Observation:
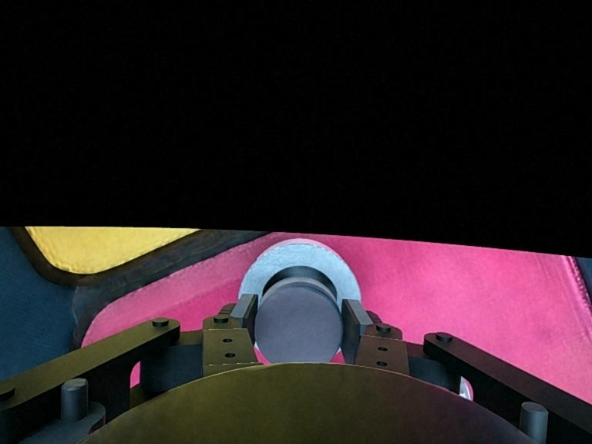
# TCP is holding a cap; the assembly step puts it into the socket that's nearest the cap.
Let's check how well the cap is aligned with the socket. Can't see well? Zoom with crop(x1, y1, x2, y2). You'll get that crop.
crop(220, 210, 370, 360)
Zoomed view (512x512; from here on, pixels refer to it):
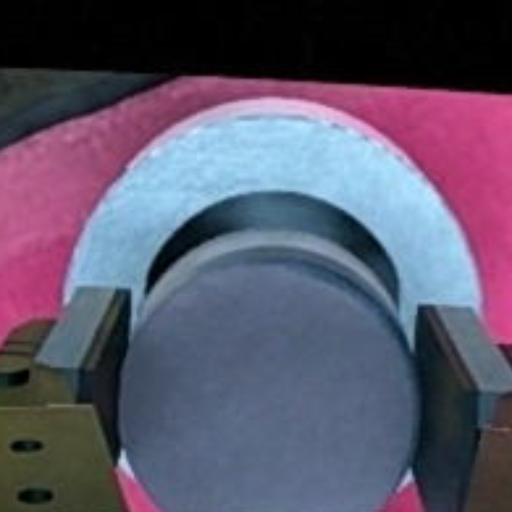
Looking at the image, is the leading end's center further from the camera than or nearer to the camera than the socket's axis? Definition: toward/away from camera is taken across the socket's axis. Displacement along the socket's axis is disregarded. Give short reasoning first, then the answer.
Leading end at [268, 365], socket at [272, 325]
Gap along the axis ≈ 11.1 mm
Pushed straight in, it lands at [268, 342]
Its miss has a component of 17.4 px further from the camera
Scale that way ≈ 6.61 px/mm
Offset = 17.4 / 6.61 = 2.6 mm
So: Further
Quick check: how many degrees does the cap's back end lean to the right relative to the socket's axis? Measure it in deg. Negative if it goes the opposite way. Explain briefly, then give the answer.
Leading end at [268, 365]
20 mm back along its center line: [269, 412]
If it were straight, that would be at [269, 412]
The difference has a component of 0.5 px to the right
At about 7.98 px/mm, that's 0.5 / 7.98 = 0.1 mm
Its back end leans asin(0.1 / 20) = 0° that way
So: 0
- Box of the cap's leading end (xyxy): [129, 226, 408, 501]
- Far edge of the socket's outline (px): [273, 459]
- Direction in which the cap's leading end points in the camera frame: [0.00, -0.05, 1.00]
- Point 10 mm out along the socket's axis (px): [272, 344]
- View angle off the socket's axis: 15°
